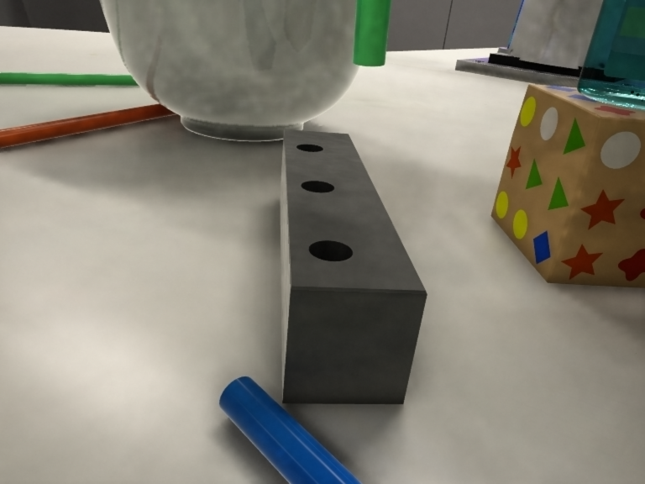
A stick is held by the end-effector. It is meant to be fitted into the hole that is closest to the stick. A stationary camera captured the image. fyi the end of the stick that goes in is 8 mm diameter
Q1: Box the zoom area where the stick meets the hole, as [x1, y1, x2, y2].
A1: [230, 0, 550, 320]
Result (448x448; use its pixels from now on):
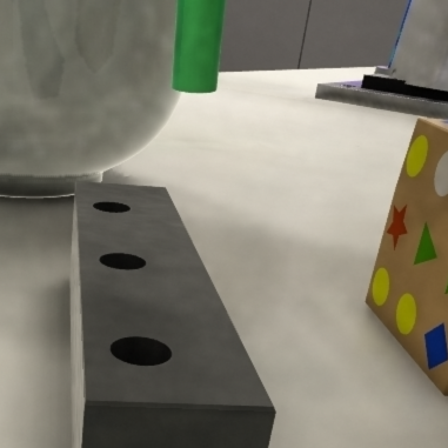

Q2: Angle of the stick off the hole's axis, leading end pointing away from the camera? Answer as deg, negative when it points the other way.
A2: 5

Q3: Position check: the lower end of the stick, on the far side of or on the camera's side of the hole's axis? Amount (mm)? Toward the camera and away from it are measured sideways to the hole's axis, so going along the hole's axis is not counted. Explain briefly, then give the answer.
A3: Leading end at (194, 88), hole at (122, 261)
Gap along the axis ≈ 33.9 mm
Pushed straight in, it lands at (171, 266)
Its miss has a component of 0.6 px towards the camera
Scale that way ≈ 1.73 px/mm
Offset = 0.6 / 1.73 = 0.3 mm
=> Camera's side, 0.3 mm

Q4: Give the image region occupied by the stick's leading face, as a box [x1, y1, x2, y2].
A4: [171, 83, 216, 93]

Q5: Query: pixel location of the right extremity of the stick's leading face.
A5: (216, 89)

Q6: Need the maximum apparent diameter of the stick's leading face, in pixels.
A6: 46 px

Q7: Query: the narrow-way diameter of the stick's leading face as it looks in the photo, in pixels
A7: 10 px

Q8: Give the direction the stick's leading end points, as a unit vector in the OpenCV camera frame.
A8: [-0.04, 0.85, 0.53]

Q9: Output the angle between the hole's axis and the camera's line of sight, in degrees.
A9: 70°

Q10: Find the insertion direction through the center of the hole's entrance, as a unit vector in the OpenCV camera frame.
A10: [-0.09, 0.89, 0.45]

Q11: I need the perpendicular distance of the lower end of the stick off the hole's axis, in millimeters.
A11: 9.9 mm
